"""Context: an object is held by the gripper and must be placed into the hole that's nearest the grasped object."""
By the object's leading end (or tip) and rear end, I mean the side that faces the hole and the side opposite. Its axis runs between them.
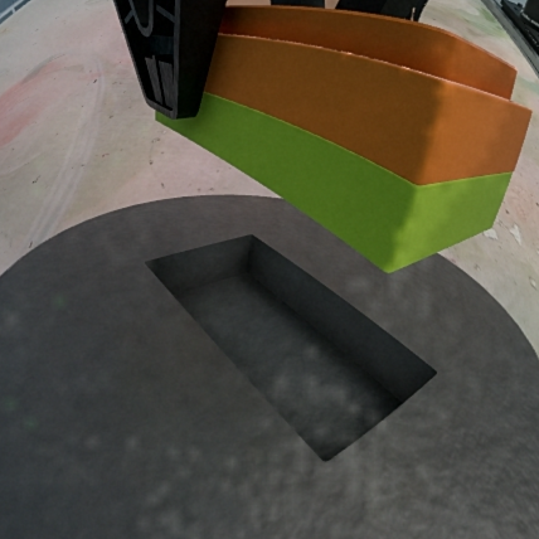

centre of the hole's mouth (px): (278, 311)
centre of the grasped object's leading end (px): (302, 155)
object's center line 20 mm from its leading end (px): (318, 44)
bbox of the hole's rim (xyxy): [143, 234, 438, 463]
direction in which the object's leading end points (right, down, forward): [-0.04, 0.76, 0.65]
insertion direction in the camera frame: [-0.04, 0.80, 0.59]
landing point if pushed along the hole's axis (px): (276, 316)

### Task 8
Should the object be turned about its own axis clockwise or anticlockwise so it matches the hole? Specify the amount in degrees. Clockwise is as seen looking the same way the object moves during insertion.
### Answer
anticlockwise, 2 degrees

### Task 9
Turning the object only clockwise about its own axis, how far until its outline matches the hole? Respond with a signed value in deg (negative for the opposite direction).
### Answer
-2

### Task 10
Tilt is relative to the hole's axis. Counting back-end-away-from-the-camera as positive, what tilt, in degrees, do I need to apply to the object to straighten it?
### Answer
4 degrees

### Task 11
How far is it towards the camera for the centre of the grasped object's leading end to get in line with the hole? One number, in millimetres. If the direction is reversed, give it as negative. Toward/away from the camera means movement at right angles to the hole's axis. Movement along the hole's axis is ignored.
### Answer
-2

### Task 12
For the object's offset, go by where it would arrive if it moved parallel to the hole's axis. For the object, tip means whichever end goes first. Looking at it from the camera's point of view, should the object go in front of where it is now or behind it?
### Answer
behind
